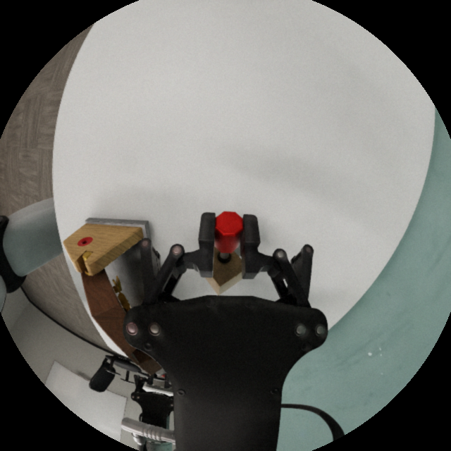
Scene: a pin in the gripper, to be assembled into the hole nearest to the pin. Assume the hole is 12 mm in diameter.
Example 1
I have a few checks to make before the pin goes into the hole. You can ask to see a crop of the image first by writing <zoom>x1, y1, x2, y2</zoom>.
<zoom>170, 210, 270, 310</zoom>
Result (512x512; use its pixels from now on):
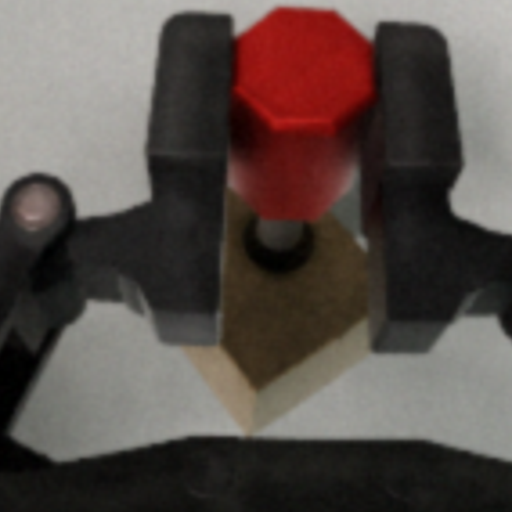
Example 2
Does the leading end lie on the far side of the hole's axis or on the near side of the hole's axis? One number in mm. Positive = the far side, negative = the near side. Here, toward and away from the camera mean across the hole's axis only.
0.1
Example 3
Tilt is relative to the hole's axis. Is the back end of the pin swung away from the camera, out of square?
No
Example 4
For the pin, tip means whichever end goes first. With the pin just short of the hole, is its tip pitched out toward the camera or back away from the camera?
Back away from the camera
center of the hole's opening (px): [278, 240]
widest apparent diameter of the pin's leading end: 42 px
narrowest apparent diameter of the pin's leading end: 39 px
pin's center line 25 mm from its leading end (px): [288, 173]
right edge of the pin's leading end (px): [299, 236]
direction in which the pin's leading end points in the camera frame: [-0.06, 0.49, 0.87]
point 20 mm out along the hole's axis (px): [288, 176]
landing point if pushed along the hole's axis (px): [277, 239]
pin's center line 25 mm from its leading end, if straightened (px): [292, 148]
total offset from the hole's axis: 0.2 mm
